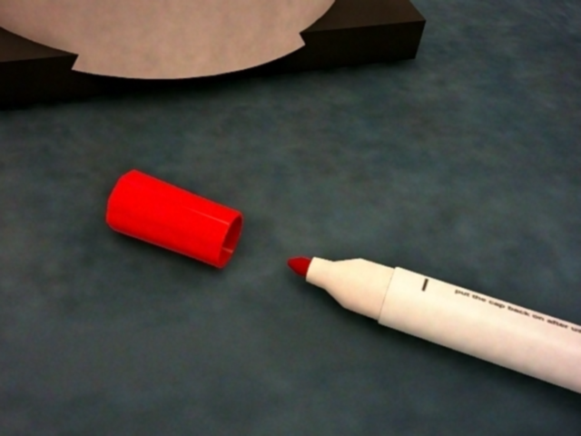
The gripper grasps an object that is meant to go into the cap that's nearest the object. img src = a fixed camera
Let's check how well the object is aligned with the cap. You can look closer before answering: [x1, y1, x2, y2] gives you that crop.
[140, 130, 390, 380]
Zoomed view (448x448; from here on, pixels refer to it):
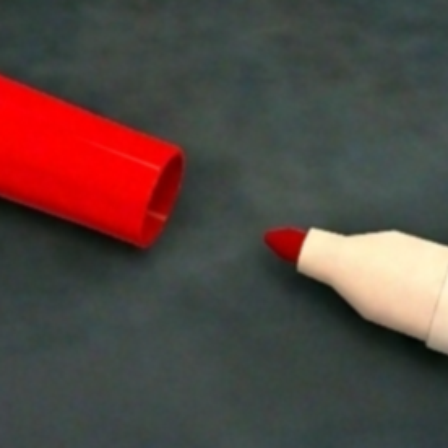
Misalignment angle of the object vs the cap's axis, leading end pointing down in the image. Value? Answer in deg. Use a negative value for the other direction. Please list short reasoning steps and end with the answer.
Leading end at [266, 236]
20 mm back along its center line: [400, 281]
If it were straight, that would be at [398, 287]
The difference has a component of 5.5 px up in the image
At about 7.24 px/mm, that's 5.5 / 7.24 = 0.8 mm
Its tail end leans asin(0.8 / 20) = 2° that way, so its leading end points down in the image
Final answer: 2
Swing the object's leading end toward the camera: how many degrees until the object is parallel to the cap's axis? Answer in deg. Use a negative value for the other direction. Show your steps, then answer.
If it were straight, the object would be seen about 81° from end-on
It's seen about 78° from end-on
Its tail end leans 81 - 78 = 3° toward the camera, so its leading end points away from the camera
Final answer: 3
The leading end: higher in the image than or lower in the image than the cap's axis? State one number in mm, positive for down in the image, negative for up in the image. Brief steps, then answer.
Leading end at [266, 236], cap at [163, 198]
Gap along the axis ≈ 16.1 mm
Pushed straight in, it lands at [163, 197]
Its miss has a component of 0.9 px up in the image
Scale that way ≈ 6.95 px/mm
Offset = 0.9 / 6.95 = 0.1 mm
Final answer: -0.1
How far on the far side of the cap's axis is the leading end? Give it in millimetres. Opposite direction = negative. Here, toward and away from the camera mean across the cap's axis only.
0.1
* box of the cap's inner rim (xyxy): [142, 155, 182, 242]
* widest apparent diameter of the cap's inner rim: 93 px
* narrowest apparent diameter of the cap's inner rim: 23 px
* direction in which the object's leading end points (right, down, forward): [-0.93, -0.29, 0.23]
